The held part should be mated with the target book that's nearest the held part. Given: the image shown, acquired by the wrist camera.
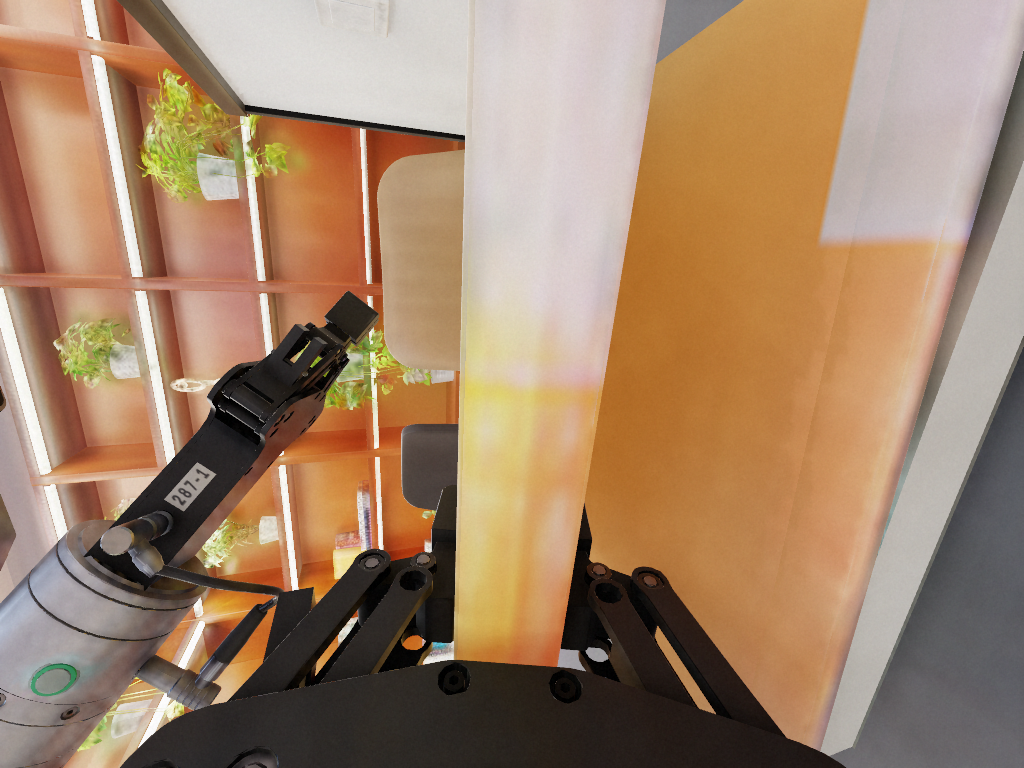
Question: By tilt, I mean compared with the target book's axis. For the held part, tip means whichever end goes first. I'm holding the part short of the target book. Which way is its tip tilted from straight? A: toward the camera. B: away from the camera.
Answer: A
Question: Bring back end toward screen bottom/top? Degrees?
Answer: Toward screen bottom, 7°
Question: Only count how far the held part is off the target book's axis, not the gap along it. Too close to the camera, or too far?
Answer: Too far.
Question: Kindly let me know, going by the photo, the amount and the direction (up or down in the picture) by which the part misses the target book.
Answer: Down, 7.4 mm
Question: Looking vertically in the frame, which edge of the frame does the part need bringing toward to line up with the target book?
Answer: The top edge
